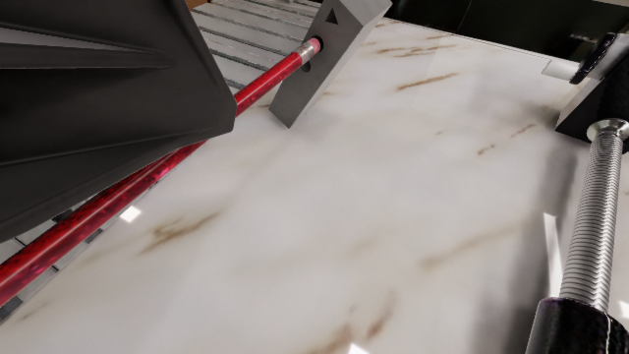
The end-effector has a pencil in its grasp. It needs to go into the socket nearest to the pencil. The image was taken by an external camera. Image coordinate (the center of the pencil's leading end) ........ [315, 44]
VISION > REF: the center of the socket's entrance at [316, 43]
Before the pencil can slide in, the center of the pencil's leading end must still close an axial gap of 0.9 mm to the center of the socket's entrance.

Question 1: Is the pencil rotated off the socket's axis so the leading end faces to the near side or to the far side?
near side
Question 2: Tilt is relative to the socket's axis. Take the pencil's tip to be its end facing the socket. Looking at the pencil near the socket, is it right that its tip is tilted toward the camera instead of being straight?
Yes
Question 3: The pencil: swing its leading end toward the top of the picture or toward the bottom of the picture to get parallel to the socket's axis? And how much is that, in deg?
down, 1°
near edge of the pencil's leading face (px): [320, 41]
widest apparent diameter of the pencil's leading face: 15 px
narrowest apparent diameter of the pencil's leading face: 11 px
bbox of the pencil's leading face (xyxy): [310, 37, 321, 51]
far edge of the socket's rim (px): [311, 47]
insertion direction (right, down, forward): [0.51, -0.66, 0.54]
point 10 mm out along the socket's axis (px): [307, 50]
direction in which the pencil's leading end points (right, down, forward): [0.52, -0.69, 0.50]
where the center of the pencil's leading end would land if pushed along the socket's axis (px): [316, 43]
